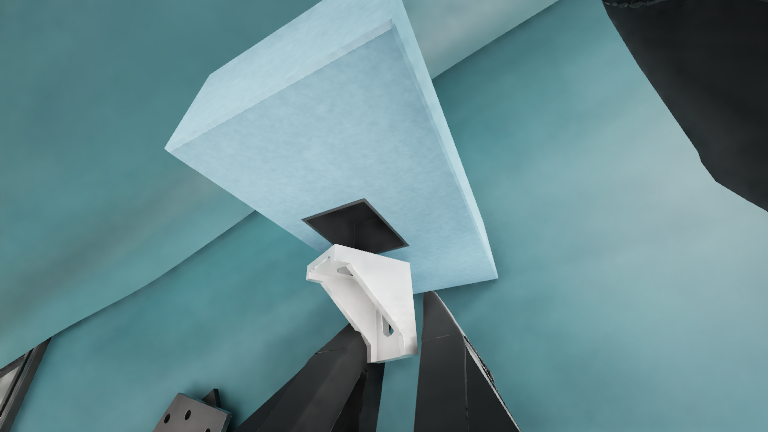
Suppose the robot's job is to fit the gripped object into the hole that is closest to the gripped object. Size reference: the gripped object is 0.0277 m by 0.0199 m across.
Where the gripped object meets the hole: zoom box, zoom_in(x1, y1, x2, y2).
zoom_in(240, 180, 480, 420)
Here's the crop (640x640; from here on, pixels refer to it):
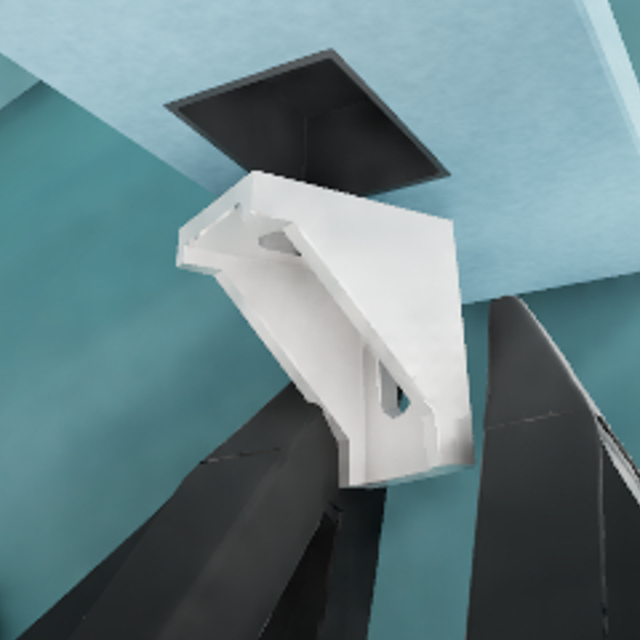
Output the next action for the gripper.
Turn the gripped object 27 degrees clockwise, as seen from its tail end. Then slide it straight in.
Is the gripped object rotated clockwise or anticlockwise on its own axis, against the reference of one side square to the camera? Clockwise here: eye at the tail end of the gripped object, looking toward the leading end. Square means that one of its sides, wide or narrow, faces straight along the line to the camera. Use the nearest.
Clockwise
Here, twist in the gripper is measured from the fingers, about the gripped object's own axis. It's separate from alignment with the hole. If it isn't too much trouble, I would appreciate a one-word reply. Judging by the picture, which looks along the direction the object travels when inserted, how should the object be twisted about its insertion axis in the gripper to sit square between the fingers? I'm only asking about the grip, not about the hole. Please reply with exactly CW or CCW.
CW
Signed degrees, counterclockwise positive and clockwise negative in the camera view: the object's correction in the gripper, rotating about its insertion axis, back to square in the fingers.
-26°
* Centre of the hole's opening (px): (316, 144)
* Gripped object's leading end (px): (316, 225)
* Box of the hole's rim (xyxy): [171, 55, 441, 208]
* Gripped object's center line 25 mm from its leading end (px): (317, 447)
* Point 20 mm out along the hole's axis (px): (312, 289)
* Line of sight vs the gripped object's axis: 67 degrees
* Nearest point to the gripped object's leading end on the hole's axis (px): (313, 227)
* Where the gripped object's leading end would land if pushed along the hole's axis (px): (318, 142)
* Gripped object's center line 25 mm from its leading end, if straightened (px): (309, 446)
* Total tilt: 2 degrees
